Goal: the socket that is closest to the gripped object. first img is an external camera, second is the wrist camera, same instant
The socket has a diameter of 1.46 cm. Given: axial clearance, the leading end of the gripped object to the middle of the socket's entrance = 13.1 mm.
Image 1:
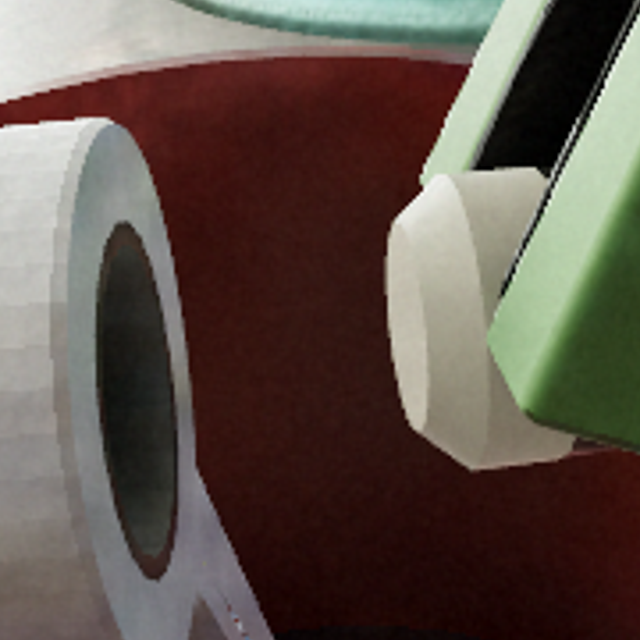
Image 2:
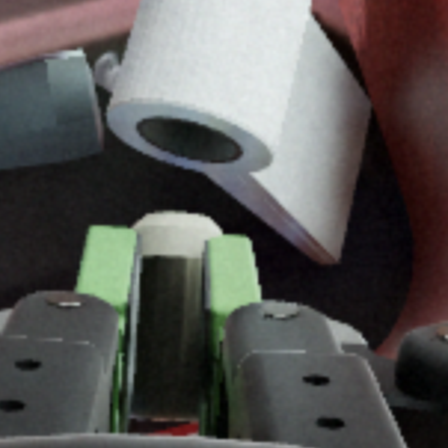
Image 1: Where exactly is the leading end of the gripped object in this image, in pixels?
(406, 326)
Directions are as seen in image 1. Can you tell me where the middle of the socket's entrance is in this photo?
(140, 401)
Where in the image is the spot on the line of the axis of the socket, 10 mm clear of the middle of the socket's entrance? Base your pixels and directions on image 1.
(346, 383)
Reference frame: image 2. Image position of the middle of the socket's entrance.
(189, 140)
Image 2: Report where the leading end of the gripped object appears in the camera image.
(177, 218)
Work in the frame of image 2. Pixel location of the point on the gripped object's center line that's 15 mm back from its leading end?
(172, 319)
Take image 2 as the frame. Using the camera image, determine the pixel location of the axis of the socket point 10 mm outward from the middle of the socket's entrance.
(172, 201)
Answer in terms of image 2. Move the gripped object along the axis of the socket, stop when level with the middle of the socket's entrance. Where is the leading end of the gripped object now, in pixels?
(199, 139)
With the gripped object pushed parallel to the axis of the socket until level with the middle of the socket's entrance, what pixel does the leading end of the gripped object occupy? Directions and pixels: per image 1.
(137, 349)
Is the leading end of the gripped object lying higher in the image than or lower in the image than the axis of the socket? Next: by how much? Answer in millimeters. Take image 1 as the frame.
2.4 mm higher
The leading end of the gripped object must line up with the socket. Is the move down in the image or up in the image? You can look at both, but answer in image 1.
down
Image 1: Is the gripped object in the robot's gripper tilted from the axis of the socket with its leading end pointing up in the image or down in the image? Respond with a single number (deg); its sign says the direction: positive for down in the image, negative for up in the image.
1
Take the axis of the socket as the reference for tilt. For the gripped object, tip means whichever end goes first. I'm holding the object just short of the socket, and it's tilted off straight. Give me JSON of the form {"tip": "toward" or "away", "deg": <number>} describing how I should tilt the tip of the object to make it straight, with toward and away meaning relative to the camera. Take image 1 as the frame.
{"tip": "away", "deg": 13}
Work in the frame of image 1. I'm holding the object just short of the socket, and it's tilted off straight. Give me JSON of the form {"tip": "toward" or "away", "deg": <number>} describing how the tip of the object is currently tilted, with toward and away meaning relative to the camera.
{"tip": "toward", "deg": 13}
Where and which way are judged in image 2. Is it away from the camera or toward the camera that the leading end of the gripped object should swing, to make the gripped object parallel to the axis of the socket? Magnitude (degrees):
5 deg away
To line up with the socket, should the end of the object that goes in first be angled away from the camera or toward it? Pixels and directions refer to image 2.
away
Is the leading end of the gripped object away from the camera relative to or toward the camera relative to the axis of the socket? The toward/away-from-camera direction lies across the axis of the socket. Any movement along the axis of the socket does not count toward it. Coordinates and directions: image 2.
toward
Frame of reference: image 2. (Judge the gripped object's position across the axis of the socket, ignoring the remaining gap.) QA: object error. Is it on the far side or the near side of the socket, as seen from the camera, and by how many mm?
Near side, 2.0 mm
